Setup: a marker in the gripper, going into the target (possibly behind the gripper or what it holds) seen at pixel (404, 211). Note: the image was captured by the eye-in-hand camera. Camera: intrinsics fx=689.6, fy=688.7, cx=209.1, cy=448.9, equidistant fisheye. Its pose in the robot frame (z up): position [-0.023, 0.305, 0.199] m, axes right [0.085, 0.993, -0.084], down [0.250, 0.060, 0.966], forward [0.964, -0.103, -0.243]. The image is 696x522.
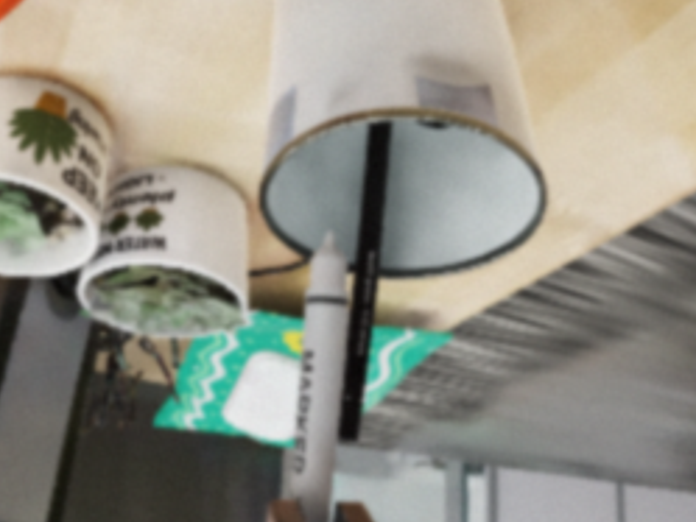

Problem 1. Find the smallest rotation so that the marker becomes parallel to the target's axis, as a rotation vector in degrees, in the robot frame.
[-1, -21, 0]
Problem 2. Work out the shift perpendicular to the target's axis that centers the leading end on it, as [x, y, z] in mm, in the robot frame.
[2.6, 19.1, 0.0]
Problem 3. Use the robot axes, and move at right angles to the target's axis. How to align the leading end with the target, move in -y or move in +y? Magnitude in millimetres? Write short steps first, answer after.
Move right ≈ 18.6 mm, along [-0.13, 0.99, 0.00]
Move away from the camera ≈ 5.1 mm, along [0.99, 0.13, 0.00]
y: 18.6 × 0.99 + 5.1 × 0.13 = 19.1 mm
Answer: +y, 19.1 mm
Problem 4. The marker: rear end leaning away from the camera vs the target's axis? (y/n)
yes
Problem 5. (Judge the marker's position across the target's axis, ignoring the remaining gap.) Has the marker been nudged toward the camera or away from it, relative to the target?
Toward it
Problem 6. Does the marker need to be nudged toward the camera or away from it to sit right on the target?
Away from it
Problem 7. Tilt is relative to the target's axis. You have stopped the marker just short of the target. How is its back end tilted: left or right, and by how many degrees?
Left, 3°
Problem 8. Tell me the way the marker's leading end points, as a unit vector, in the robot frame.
[-0.36, 0.01, -0.93]
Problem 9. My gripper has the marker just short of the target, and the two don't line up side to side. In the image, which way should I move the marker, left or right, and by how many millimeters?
Right, 18.6 mm
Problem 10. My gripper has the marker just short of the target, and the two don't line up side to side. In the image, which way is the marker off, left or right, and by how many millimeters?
Left, 18.6 mm
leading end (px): [330, 230]
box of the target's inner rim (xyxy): [268, 120, 538, 278]
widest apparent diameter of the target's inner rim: 270 px
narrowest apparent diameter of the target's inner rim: 156 px
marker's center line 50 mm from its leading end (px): [318, 435]
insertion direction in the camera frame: [0.08, -0.97, 0.24]
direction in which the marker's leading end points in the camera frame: [0.06, -0.99, -0.12]
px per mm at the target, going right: 3.9
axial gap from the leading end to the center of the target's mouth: 9.2 mm
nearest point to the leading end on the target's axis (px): [405, 242]
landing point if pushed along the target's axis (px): [330, 200]
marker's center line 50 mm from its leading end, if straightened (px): [325, 427]
